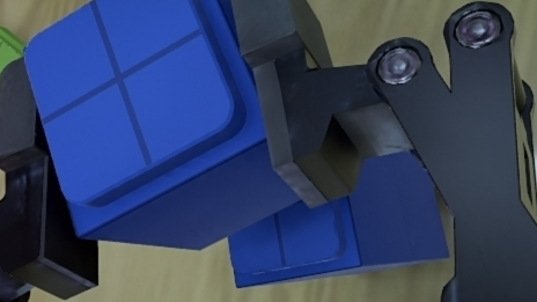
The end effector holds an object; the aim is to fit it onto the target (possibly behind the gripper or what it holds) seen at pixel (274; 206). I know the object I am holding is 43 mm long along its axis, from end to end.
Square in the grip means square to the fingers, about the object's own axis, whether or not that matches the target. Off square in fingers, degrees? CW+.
-6°
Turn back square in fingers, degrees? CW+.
+6°
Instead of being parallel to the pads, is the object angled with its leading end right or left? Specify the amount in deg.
0°
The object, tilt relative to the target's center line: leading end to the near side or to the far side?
Far side
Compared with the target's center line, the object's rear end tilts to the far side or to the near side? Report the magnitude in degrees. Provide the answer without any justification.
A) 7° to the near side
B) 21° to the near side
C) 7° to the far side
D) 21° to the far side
A
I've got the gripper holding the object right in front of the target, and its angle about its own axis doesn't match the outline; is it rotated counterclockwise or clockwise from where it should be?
It's rotated 15° counterclockwise from where it should be.
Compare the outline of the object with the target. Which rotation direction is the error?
Counterclockwise
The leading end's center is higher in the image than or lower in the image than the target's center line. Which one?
Higher
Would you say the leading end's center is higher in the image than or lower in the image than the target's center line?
Higher
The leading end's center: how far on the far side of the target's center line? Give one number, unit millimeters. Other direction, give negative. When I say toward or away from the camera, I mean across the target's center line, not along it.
-4
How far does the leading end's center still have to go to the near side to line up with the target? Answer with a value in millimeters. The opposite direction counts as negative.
-4
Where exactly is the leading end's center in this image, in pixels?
(239, 137)
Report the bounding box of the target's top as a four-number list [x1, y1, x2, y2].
[215, 132, 341, 278]
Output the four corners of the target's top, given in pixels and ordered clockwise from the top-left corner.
(215, 160), (318, 132), (341, 257), (231, 278)
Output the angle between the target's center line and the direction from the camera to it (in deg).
27°
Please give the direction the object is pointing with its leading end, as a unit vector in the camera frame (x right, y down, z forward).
[0.35, 0.27, 0.89]
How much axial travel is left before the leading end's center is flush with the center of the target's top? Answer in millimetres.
27 mm
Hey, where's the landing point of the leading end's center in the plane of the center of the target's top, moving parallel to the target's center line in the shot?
(300, 152)
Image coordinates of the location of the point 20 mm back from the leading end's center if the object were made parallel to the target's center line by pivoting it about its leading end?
(178, 123)
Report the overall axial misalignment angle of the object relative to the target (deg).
9°
